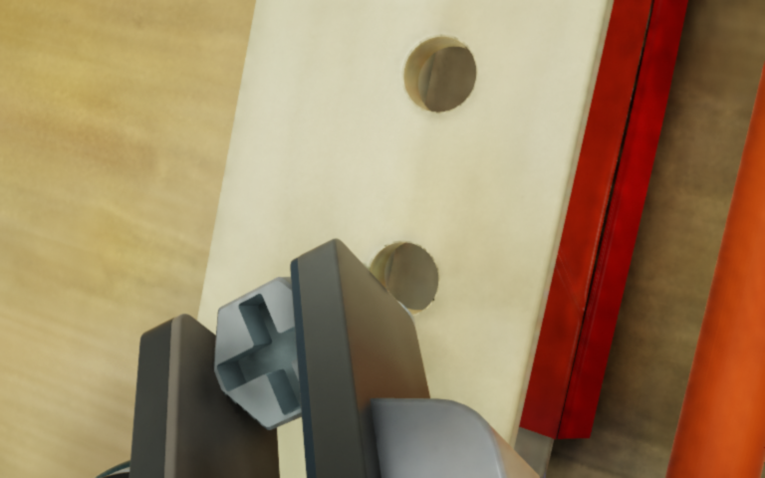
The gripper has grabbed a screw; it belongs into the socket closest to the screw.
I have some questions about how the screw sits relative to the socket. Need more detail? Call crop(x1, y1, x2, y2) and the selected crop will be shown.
crop(320, 220, 550, 450)
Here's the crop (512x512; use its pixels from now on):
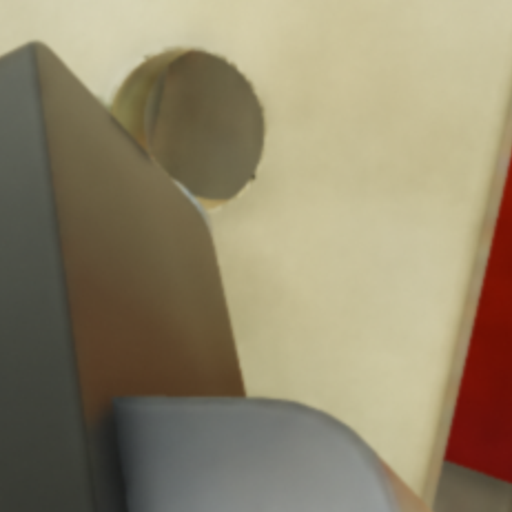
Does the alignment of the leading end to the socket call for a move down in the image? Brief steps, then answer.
Leading end at (173, 232), socket at (184, 131)
Gap along the axis ≈ 7.7 mm
Pushed straight in, it lands at (200, 222)
Its miss has a component of 91.2 px down in the image
Scale that way ≈ 11.43 px/mm
Offset = 91.2 / 11.43 = 8.0 mm
So: no
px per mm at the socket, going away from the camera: 10.8
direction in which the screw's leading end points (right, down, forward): [0.33, 0.03, 0.94]
